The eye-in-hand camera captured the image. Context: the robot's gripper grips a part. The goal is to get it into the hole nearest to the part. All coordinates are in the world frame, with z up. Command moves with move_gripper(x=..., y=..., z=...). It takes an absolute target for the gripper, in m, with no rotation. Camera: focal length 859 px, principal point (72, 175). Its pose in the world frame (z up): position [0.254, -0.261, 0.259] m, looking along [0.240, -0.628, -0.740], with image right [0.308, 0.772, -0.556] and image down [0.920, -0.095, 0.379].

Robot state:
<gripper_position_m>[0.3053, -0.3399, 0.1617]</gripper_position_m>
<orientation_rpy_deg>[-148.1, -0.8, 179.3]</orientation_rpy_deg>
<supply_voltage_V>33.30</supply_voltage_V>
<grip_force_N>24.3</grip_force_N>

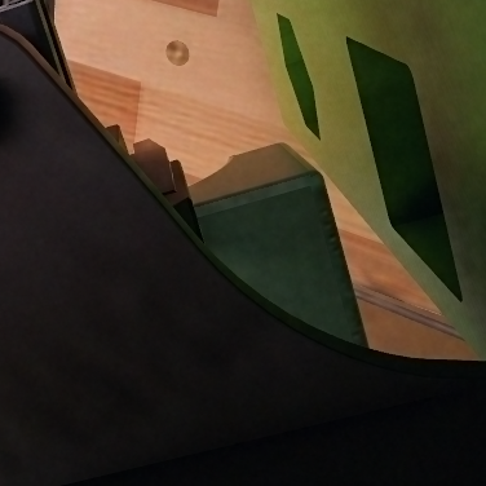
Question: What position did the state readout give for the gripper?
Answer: [0.3053, -0.3399, 0.1617]

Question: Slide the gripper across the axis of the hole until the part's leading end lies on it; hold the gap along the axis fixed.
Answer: move_gripper(x=0.2966, y=-0.3424, z=0.1577)
